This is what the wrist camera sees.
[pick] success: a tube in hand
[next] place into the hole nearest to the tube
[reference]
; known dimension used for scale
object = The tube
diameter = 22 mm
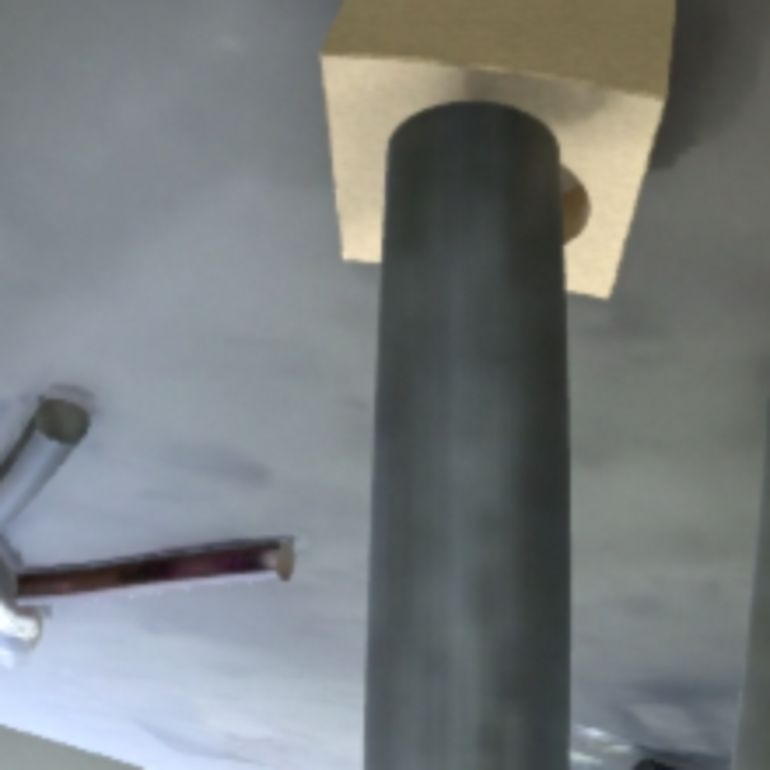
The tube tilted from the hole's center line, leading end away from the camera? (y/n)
No

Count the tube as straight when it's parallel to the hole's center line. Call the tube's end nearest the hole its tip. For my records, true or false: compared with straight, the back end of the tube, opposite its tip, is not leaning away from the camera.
False

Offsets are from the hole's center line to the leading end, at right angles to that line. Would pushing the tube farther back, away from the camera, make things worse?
No

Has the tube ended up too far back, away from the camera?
No

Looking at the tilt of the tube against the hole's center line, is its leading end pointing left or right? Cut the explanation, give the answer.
Left

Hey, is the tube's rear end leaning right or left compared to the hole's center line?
Right

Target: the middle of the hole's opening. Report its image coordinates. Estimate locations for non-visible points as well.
(508, 201)

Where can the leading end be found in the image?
(473, 152)

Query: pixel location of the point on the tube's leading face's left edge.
(386, 147)

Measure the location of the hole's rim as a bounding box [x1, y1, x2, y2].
[425, 144, 590, 253]

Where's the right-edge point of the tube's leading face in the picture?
(558, 162)

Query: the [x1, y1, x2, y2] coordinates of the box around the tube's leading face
[386, 98, 560, 201]

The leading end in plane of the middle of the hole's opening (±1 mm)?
No

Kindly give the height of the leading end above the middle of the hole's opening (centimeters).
1.14 cm

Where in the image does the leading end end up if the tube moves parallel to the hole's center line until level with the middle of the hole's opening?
(486, 104)

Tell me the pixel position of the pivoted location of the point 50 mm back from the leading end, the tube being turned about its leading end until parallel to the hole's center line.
(399, 450)
